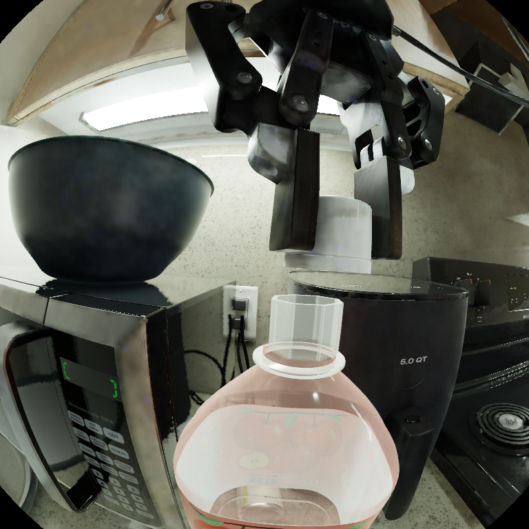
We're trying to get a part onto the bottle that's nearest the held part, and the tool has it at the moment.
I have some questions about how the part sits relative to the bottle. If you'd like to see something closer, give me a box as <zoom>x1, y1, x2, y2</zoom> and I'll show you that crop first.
<zoom>250, 180, 420, 350</zoom>
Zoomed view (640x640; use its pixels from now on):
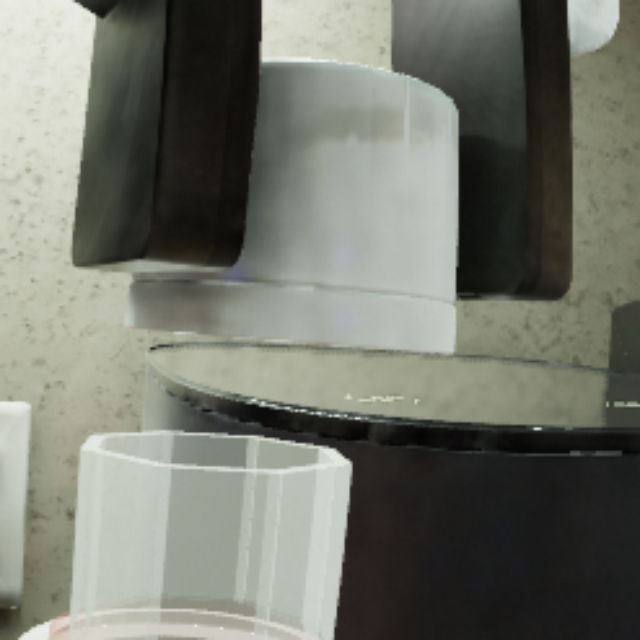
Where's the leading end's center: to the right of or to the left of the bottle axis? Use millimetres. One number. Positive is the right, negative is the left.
+6
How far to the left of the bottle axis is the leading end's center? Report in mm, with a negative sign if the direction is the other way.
-6
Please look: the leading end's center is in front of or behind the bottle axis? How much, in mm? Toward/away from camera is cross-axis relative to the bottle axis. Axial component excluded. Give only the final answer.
Behind, 3 mm
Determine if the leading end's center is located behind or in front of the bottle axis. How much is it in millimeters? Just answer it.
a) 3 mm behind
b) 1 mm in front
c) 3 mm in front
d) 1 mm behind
a
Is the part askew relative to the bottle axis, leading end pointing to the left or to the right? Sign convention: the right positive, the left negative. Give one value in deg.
-1
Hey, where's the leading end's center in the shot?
[289, 342]
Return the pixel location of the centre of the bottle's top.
[216, 449]
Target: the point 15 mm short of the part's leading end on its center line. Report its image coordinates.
[299, 182]
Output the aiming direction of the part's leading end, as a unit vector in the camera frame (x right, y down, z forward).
[-0.08, 1.00, 0.01]
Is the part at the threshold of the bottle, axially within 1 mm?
No
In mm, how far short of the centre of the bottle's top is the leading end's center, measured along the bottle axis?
10 mm
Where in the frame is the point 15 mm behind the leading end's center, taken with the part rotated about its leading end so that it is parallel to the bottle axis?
[296, 182]
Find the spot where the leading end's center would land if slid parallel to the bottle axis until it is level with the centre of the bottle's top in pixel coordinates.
[282, 448]
